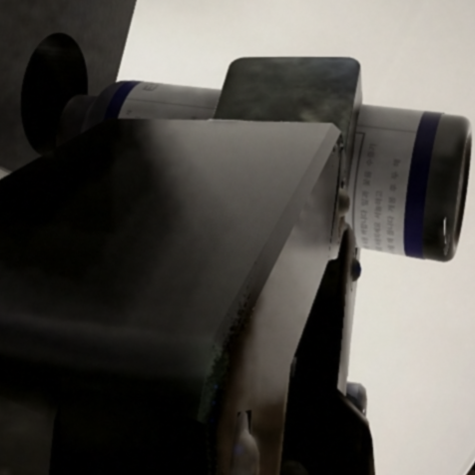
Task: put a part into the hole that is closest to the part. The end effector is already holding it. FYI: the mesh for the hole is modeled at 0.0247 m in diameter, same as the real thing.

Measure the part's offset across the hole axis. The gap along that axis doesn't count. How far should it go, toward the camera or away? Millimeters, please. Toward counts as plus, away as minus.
+1.6 mm
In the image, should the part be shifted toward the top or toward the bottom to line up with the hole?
Toward the top
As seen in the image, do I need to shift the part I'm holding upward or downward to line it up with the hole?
upward
